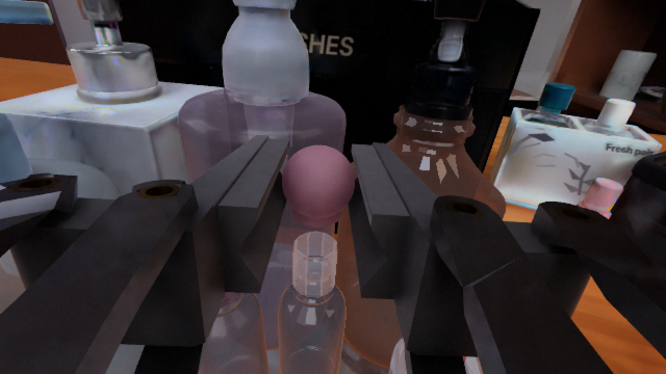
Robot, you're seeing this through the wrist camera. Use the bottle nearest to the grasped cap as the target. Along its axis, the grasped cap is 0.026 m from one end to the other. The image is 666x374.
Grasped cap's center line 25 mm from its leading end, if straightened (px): (319, 148)

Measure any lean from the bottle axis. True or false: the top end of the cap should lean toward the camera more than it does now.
False

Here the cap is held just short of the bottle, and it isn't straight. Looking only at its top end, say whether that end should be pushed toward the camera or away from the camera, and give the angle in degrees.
Away from the camera, 4°
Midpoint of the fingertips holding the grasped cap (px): (319, 170)
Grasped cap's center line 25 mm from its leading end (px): (320, 151)
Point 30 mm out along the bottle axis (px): (319, 178)
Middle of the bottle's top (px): (315, 244)
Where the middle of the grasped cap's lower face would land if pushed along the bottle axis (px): (315, 244)
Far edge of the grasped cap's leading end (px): (317, 195)
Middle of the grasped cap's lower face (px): (316, 210)
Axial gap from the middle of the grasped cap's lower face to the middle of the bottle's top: 16 mm

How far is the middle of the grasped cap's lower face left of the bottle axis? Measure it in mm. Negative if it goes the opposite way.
0
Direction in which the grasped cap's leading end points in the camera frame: [-0.08, 0.82, 0.56]
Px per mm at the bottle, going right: 2.5
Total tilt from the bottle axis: 4 degrees
